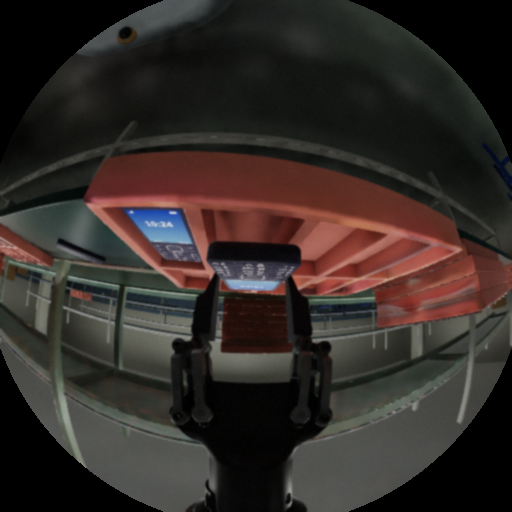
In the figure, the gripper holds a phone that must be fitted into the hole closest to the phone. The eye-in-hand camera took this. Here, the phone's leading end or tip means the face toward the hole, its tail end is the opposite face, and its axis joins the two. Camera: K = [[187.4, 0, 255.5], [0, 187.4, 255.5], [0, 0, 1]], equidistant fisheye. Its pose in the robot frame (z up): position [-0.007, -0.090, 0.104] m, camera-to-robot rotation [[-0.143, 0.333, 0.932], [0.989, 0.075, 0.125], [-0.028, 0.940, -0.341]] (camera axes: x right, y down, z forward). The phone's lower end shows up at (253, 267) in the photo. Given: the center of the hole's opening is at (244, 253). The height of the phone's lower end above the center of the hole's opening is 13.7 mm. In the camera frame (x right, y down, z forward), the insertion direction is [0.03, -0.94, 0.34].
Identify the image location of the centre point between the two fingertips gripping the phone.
(252, 267)
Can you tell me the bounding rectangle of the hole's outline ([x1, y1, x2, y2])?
[200, 208, 305, 273]
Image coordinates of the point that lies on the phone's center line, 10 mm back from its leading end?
(252, 278)
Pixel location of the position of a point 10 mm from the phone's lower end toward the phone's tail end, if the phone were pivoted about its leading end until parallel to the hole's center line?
(252, 278)
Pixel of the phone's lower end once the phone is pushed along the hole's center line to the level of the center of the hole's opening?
(253, 252)
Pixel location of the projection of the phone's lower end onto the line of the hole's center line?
(243, 267)
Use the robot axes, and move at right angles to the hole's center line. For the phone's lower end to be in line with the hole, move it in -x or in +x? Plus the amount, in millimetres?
Can't tell exactly from this view: probably between 5.0 mm -x and 6.0 mm +x. I'd look again from closer, or from another side.
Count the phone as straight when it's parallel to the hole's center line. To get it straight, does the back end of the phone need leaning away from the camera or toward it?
Toward the camera
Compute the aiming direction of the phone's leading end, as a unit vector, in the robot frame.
[-0.05, 0.00, -1.00]
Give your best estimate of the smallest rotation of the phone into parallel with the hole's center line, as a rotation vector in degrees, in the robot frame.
[0, -3, 0]
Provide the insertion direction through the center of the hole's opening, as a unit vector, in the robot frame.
[0.00, 0.00, -1.00]
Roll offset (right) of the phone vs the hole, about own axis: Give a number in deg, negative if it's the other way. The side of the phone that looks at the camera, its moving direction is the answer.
-6
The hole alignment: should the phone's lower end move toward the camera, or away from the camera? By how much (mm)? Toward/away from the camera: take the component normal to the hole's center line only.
Hard to tell from this view: somewhere between 4.0 mm toward and 8.0 mm away. I'd look again from closer, or from another side.
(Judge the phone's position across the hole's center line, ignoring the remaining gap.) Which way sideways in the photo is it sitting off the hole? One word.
right
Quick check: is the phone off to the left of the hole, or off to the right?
It's off to the right.
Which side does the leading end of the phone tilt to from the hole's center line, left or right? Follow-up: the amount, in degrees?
0°
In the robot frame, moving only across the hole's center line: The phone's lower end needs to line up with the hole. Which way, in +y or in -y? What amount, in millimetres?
-y, 8.0 mm
